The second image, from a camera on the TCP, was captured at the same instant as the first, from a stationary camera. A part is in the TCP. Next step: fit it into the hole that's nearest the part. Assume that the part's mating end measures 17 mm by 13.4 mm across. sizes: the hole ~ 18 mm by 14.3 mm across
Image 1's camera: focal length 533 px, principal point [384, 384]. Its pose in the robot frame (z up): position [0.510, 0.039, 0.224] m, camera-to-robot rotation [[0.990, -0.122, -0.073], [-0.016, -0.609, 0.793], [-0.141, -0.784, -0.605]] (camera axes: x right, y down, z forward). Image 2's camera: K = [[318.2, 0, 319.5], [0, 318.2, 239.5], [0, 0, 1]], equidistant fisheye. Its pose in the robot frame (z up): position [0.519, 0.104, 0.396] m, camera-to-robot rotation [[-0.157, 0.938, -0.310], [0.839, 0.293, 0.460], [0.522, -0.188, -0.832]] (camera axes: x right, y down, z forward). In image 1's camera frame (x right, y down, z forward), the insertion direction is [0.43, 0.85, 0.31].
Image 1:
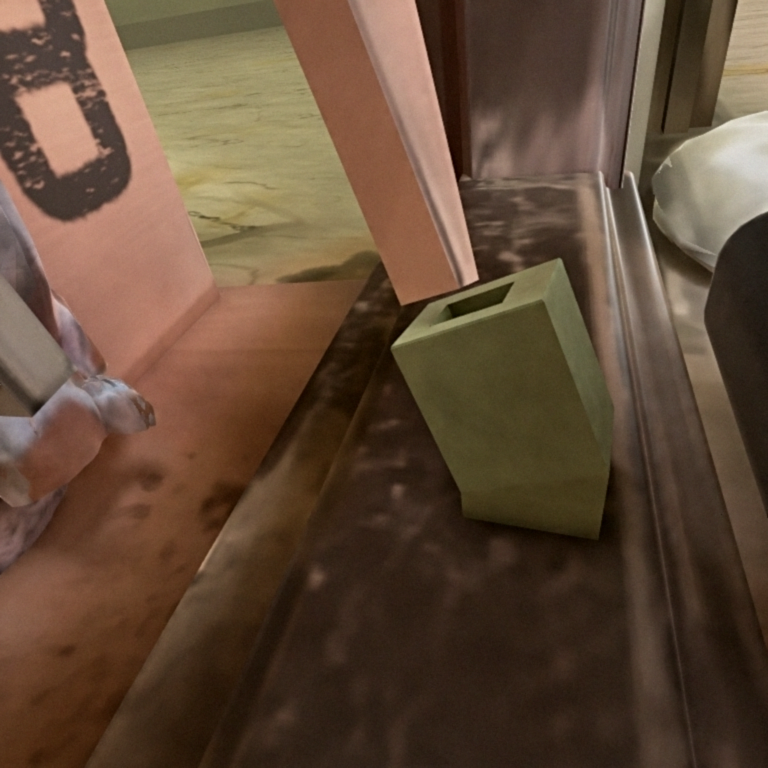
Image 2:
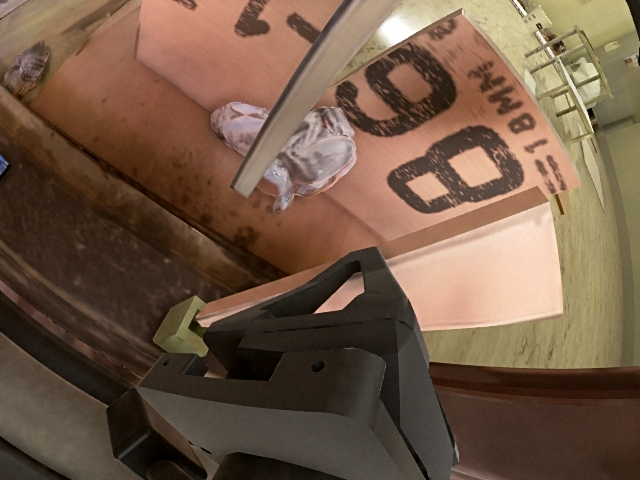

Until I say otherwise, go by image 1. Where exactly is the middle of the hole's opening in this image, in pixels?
[472, 303]
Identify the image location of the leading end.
[438, 293]
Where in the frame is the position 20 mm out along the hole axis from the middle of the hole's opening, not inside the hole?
[437, 222]
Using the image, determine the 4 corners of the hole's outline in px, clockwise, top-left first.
[447, 304], [515, 281], [502, 303], [429, 326]
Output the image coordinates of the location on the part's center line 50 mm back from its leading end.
[367, 68]
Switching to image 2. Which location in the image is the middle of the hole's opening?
[200, 323]
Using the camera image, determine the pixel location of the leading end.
[204, 314]
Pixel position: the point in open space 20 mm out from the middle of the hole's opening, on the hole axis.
[214, 318]
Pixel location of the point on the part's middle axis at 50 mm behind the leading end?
[254, 308]
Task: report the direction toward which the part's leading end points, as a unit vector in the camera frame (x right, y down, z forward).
[-0.85, 0.22, 0.48]
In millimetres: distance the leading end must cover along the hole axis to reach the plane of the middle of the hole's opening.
5 mm
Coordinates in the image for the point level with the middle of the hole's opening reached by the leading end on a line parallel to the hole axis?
[201, 316]
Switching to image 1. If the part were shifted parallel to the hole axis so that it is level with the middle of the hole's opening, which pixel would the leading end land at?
[448, 314]
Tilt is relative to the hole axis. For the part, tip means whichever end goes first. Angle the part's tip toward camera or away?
away
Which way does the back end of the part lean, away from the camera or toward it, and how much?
Away from the camera, 8.6 degrees.
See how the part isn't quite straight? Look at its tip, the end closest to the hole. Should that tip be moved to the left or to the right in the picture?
Right
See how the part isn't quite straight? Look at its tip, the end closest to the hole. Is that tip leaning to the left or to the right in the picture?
Left
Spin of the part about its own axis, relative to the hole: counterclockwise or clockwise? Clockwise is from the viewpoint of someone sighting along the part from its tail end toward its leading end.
Clockwise
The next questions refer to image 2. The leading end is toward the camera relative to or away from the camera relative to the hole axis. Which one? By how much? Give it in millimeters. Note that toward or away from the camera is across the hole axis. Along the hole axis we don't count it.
Away, 3 mm
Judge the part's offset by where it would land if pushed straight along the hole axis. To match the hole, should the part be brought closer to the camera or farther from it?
Closer
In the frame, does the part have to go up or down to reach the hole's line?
It has to go down in the frame.
